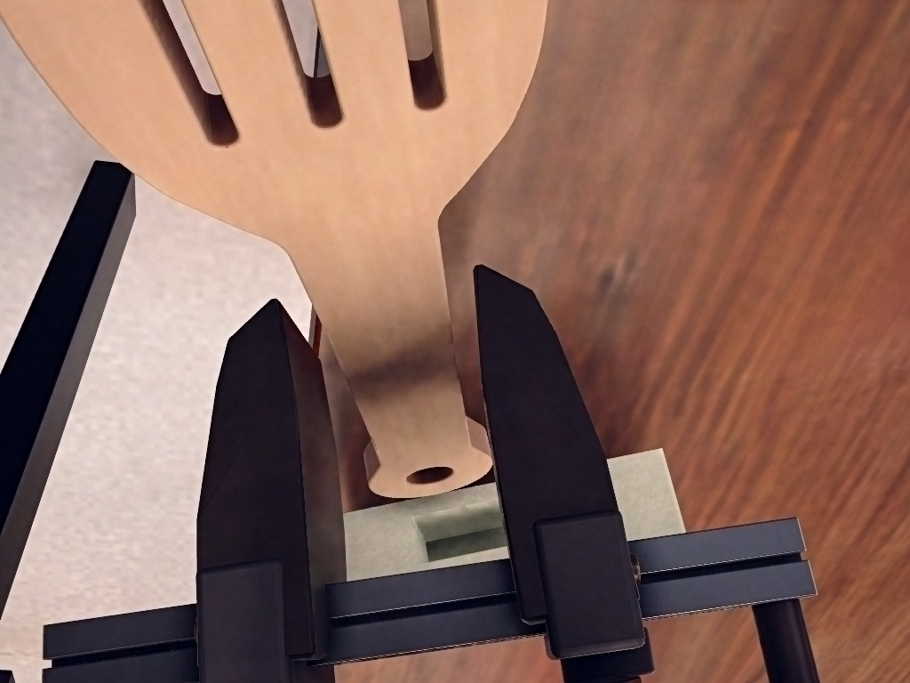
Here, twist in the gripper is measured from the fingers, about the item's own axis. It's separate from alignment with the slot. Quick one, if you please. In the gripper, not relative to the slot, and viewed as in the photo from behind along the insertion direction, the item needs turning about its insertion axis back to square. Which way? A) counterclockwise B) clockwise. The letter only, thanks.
B

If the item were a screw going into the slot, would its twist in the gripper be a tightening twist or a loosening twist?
It would be a loosening twist of 4 degrees.

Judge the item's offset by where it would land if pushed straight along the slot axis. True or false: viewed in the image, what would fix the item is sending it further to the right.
True

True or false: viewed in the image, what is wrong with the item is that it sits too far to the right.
False

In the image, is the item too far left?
Yes

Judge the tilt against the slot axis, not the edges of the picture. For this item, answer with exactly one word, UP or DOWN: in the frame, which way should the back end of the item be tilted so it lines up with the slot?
DOWN

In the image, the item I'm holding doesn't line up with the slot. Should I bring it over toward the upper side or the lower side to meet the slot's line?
lower

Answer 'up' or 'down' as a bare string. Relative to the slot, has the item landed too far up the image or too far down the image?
up
